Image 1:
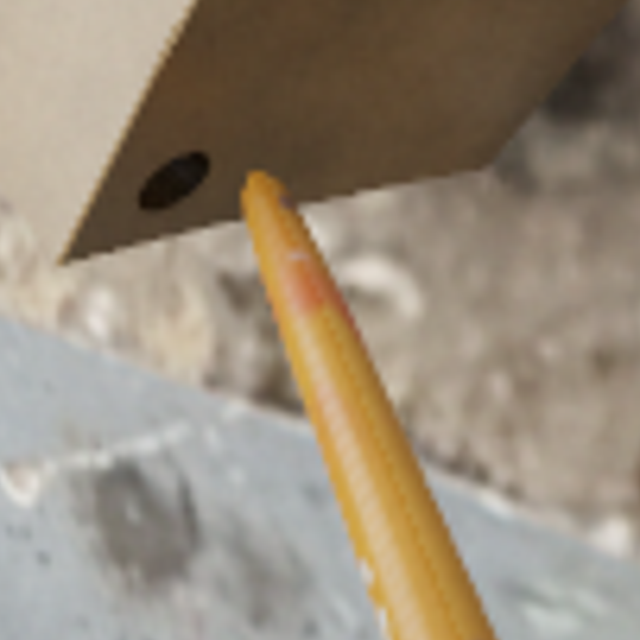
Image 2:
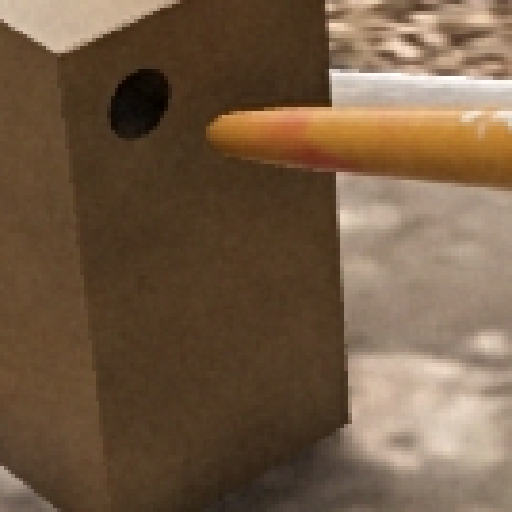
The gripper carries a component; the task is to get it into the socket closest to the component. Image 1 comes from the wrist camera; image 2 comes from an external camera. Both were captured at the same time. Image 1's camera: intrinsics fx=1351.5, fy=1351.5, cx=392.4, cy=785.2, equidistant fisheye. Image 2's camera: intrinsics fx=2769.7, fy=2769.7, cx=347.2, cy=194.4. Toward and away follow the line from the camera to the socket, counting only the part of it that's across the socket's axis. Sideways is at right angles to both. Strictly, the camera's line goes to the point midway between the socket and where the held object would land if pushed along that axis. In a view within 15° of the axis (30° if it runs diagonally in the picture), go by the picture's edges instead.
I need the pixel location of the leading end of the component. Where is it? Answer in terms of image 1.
(256, 177)
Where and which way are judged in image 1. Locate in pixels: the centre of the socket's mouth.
(174, 182)
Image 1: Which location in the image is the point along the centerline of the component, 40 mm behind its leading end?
(389, 508)
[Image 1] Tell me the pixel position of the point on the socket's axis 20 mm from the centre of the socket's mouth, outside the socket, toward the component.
(285, 326)
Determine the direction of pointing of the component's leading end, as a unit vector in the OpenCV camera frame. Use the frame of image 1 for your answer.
[-0.32, -0.90, 0.28]
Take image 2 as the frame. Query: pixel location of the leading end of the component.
(213, 133)
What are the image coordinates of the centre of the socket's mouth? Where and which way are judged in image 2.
(139, 103)
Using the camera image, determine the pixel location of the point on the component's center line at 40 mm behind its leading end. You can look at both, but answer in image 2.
(451, 145)
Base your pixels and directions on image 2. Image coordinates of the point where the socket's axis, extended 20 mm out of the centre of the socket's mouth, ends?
(256, 173)
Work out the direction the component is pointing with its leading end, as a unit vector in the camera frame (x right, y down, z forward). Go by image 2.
[-0.63, -0.05, 0.78]
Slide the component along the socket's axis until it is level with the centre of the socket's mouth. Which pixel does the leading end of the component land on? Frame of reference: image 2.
(181, 114)
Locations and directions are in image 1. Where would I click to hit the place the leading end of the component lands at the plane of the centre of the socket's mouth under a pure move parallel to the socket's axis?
(225, 138)
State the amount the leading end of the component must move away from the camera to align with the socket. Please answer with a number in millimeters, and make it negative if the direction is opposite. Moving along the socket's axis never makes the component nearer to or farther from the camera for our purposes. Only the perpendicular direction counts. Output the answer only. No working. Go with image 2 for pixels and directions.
-6.6
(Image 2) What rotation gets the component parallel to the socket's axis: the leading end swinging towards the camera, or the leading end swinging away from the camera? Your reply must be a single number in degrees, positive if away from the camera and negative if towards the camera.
-14
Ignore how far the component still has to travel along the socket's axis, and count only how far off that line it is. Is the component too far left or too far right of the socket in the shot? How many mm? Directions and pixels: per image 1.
Right, 6.7 mm
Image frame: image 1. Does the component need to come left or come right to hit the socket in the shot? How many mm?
Left, 6.7 mm
